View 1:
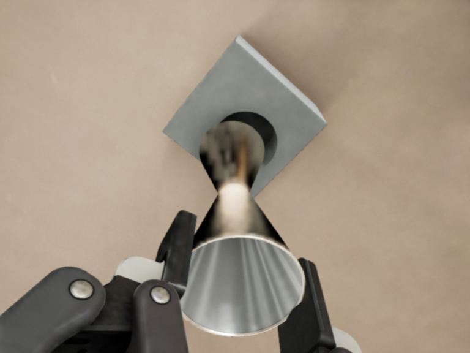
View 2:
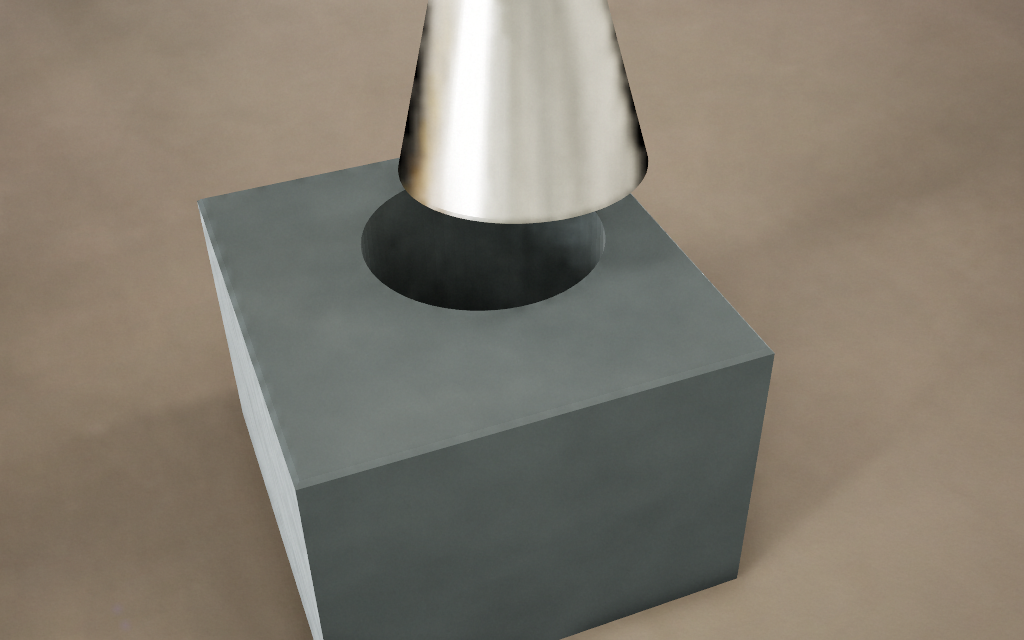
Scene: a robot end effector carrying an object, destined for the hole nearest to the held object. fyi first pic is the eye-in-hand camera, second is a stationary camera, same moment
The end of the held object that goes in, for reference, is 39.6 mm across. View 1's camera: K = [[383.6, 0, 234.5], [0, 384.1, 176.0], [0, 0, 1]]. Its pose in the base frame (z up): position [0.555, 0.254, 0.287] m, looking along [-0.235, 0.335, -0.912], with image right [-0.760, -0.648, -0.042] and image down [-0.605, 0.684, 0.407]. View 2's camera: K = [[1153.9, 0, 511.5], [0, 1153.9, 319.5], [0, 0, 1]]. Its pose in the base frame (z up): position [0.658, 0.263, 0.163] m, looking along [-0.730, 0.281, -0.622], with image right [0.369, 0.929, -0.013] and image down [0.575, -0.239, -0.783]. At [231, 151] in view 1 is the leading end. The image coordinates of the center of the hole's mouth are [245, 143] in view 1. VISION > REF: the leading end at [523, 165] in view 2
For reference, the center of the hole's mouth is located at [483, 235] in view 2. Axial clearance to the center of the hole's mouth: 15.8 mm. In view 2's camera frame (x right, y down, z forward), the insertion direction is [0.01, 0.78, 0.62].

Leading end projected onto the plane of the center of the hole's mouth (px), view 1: [233, 143]
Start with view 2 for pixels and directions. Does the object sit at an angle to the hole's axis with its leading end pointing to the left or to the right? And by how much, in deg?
Right, 1°
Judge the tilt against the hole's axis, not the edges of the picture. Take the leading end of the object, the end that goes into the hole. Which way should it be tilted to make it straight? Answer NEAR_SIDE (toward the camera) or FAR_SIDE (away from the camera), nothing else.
FAR_SIDE
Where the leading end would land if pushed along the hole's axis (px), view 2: [523, 246]
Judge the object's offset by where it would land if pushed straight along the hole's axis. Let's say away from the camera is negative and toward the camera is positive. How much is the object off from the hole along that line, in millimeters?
+3.5 mm
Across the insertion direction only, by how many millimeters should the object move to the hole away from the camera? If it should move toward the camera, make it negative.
+3.5 mm
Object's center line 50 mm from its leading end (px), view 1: [233, 193]
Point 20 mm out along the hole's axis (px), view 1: [244, 154]
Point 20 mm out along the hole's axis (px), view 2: [479, 131]
